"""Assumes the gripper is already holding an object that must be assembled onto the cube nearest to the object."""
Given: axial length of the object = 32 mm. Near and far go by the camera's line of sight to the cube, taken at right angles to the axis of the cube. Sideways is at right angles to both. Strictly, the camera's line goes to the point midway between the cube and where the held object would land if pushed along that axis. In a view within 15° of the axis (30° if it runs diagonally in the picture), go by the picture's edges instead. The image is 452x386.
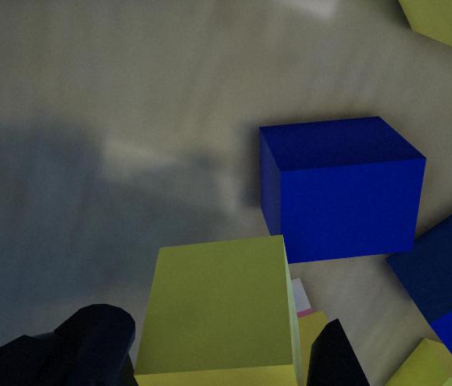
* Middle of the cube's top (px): [350, 213]
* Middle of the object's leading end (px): [232, 285]
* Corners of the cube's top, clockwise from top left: [280, 171], [427, 157], [412, 251], [280, 265]
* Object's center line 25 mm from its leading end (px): [227, 382]
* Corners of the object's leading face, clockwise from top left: [159, 247], [282, 233], [297, 318], [190, 327]
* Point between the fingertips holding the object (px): [231, 347]
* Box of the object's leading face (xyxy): [159, 233, 297, 327]
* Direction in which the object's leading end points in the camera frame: [0.06, -0.61, 0.79]
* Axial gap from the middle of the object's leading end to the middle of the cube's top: 0.0120 m
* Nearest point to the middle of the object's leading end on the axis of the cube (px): [367, 240]
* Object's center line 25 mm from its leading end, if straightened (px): [247, 368]
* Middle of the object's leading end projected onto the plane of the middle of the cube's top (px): [226, 255]

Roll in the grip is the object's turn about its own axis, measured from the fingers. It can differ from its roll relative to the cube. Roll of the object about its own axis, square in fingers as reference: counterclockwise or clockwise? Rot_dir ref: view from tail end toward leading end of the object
Counterclockwise

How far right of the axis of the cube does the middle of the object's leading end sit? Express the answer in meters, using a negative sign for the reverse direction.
-0.0328

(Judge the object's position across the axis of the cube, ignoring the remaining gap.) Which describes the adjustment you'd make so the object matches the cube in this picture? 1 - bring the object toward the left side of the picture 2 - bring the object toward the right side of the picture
2

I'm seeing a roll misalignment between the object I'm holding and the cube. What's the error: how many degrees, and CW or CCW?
9° CCW

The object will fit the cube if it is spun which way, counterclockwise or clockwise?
clockwise

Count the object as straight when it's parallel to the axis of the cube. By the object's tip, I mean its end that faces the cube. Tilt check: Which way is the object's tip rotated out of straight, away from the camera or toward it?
The tip is rotated 5° toward the camera.

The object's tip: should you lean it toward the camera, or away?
away

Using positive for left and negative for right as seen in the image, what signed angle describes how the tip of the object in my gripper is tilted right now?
-12°

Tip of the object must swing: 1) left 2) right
1
